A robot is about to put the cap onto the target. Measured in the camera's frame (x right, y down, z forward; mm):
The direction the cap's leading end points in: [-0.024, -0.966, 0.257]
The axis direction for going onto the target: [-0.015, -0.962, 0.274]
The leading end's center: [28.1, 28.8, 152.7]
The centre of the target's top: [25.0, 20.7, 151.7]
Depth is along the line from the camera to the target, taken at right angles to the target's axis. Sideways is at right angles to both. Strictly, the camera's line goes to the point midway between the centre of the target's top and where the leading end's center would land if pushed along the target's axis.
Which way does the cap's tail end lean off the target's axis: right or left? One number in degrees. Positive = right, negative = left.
+0.3
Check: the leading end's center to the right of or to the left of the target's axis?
Right
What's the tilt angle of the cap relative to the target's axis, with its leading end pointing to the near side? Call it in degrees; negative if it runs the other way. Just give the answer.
+1.1
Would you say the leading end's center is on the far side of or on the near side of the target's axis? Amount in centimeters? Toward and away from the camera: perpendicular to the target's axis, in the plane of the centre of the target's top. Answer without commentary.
0.36 cm to the far side
